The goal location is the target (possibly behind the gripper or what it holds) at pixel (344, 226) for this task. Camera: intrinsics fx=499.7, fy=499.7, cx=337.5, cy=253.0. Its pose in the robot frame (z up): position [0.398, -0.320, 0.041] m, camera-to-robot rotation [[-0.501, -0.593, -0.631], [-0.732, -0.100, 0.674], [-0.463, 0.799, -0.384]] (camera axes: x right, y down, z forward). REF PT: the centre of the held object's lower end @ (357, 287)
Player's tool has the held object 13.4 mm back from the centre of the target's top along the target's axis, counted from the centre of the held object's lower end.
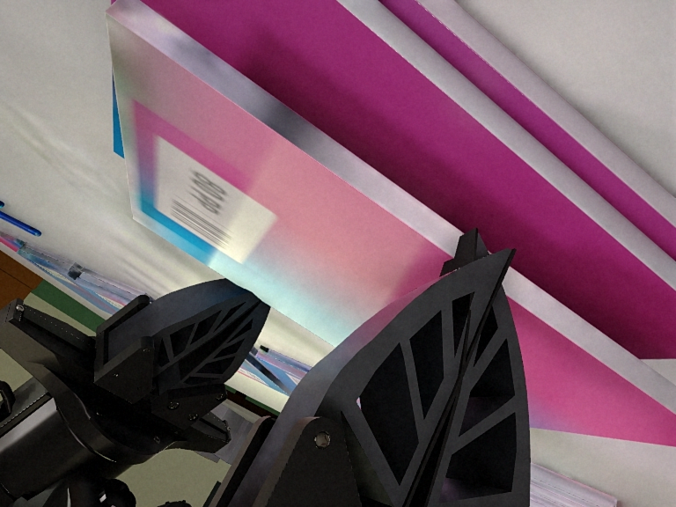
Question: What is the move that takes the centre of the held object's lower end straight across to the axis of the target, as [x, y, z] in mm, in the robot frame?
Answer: [21.8, 0.9, 0.0]
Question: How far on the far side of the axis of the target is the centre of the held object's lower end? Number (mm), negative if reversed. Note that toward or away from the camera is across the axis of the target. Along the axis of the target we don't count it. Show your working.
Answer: Leading end at (357, 287), target at (344, 226)
Gap along the axis ≈ 13.4 mm
Pushed straight on, it lands at (372, 260)
Its miss has a component of 15.9 px away from the camera
Scale that way ≈ 1.08 px/mm
Offset = 15.9 / 1.08 = 14.7 mm
=> +14.7
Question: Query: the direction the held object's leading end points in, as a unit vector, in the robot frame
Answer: [0.01, -0.01, -1.00]
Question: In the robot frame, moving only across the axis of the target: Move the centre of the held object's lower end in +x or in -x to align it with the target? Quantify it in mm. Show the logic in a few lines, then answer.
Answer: Move right ≈ -16.1 mm, along [-0.71, -0.70, 0.00]
Move away from the camera ≈ -14.7 mm, along [-0.70, 0.71, 0.00]
x: -16.1 × -0.71 + -14.7 × -0.7 = 21.7 mm
=> 21.7 mm +x
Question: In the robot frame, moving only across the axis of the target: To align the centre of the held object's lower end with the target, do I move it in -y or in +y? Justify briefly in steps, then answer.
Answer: Move right ≈ -16.1 mm, along [-0.71, -0.70, 0.00]
Move away from the camera ≈ -14.7 mm, along [-0.70, 0.71, 0.00]
y: -16.1 × -0.7 + -14.7 × 0.71 = 0.8 mm
=> +y
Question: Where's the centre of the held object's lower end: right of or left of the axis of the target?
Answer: right
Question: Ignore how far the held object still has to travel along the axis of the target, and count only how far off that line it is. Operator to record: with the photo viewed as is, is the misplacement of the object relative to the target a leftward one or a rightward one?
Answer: Rightward
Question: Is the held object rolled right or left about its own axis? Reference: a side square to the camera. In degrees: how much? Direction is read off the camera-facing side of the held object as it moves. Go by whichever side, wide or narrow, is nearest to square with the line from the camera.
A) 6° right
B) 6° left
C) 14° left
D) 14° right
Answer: D
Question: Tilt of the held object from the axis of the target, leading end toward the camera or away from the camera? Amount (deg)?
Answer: 1° toward
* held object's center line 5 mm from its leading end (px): (352, 298)
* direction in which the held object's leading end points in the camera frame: [0.47, -0.80, 0.37]
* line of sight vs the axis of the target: 64°
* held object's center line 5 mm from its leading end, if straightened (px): (352, 298)
